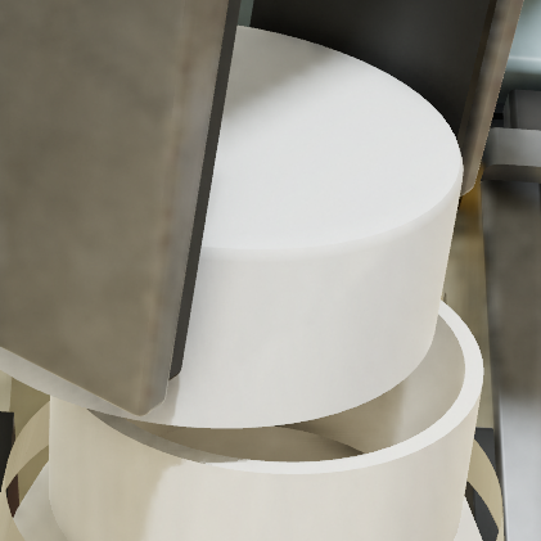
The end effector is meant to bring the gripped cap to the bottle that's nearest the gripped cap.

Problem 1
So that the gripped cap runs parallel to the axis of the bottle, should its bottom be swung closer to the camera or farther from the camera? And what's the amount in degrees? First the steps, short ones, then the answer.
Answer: Bottom at [192, 287]
10 mm back along its center line: [200, 204]
If it were straight, that would be at [197, 203]
The difference has a component of 0.2 px closer to the camera
At about 4.51 px/mm, that's 0.2 / 4.51 = 0.0 mm
Its top leans asin(0.0 / 10) = 0° that way
So: 0 deg
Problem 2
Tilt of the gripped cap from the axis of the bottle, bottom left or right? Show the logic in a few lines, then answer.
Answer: Bottom at [192, 287]
10 mm back along its center line: [200, 204]
If it were straight, that would be at [197, 203]
The difference has a component of 3.1 px right
At about 9.77 px/mm, that's 3.1 / 9.77 = 0.3 mm
Its top leans asin(0.3 / 10) = 2° that way, so its bottom points left
So: left
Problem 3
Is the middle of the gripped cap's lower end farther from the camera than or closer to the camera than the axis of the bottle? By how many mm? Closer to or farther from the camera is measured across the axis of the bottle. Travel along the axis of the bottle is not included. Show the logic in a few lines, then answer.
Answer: Bottom at [192, 287], bottle at [271, 345]
Gap along the axis ≈ 5.8 mm
Pushed straight on, it lands at [189, 333]
Its miss has a component of 5.3 px farther from the camera
Scale that way ≈ 4.85 px/mm
Offset = 5.3 / 4.85 = 1.1 mm
So: 1.1 mm farther
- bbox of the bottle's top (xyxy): [51, 241, 482, 469]
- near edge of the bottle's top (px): [265, 470]
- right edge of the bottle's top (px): [486, 362]
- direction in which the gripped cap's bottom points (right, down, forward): [-0.17, 0.83, 0.53]
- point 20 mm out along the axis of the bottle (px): [286, 180]
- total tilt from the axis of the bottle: 2 deg
